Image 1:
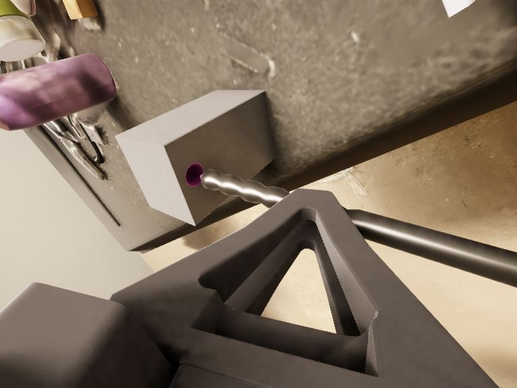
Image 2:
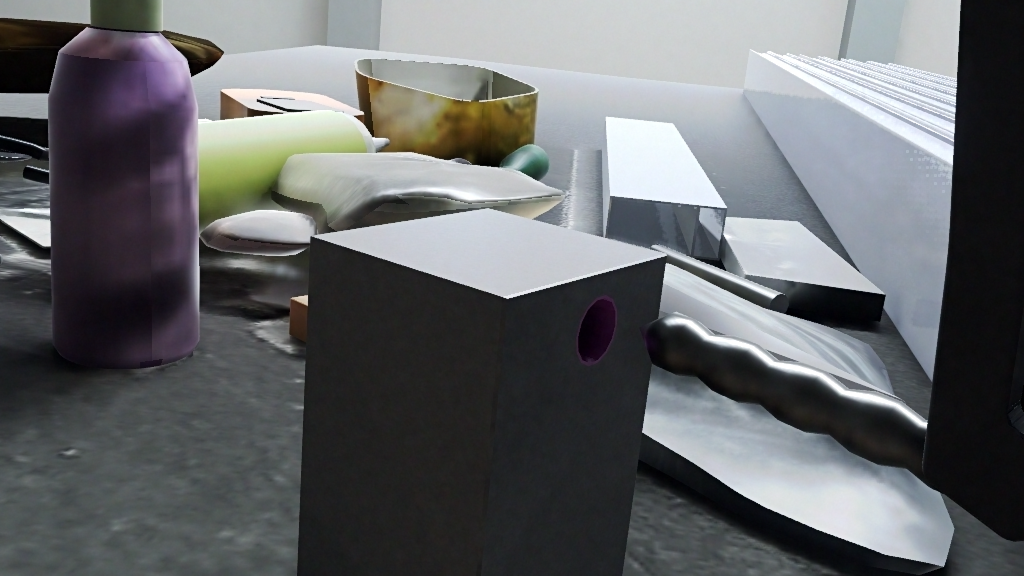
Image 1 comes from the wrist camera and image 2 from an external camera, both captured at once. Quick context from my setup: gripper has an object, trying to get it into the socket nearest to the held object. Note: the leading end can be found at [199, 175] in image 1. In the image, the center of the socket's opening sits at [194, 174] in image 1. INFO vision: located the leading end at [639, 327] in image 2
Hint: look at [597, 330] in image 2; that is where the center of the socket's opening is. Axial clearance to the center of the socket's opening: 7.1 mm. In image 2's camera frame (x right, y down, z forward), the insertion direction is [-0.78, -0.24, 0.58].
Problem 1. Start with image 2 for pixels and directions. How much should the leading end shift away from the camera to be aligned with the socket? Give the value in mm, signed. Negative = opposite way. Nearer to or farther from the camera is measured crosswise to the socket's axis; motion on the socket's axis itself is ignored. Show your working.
Image 2: leading end at [639, 327], socket at [597, 330]
Image 1: leading end at [199, 175], socket at [194, 174]
Let g be the gap along the axis, d the offset away from image 2's camera, and s the offset downward in image 2
s ≈ -2.7 mm
In image 2 it looks 6.8 mm out along the axis: 0.87 g + 0.5 d = 6.8
In image 1 it looks -0.1 mm across the axis (down is positive): -0.93 d - 0.37 s = -0.1
Solving: g = 7.1 mm, d = 1.2 mm
Answer: -1.2
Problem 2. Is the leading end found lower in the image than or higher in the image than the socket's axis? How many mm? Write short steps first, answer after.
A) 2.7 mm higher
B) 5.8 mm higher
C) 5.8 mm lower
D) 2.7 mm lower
Leading end at [639, 327], socket at [597, 330]
Gap along the axis ≈ 7.1 mm
Pushed straight in, it lands at [605, 317]
Its miss has a component of 15.3 px toward the top of the picture
Scale that way ≈ 5.62 px/mm
Offset = 15.3 / 5.62 = 2.7 mm
Answer: A
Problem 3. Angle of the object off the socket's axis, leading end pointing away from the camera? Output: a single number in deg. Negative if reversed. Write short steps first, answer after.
If it were straight, the object would be seen about 62° from end-on
It's seen about 59° from end-on
Its rear end leans 62 - 59 = 3° nearer to the camera, so its leading end points further from the camera
Answer: +3
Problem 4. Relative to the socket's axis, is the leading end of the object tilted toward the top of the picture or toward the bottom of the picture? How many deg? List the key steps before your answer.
Leading end at [639, 327]
30 mm back along its center line: [792, 392]
If it were straight, that would be at [802, 377]
The difference has a component of 16.6 px toward the bottom of the picture
At about 6.39 px/mm, that's 16.6 / 6.39 = 2.6 mm
Its rear end leans asin(2.6 / 30) = 5° that way, so its leading end points toward the top of the picture
Answer: up, 5°
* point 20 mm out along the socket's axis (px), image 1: [222, 182]
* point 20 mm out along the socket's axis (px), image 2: [697, 362]
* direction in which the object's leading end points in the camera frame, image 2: [-0.72, -0.31, 0.62]
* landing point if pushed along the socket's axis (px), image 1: [190, 173]
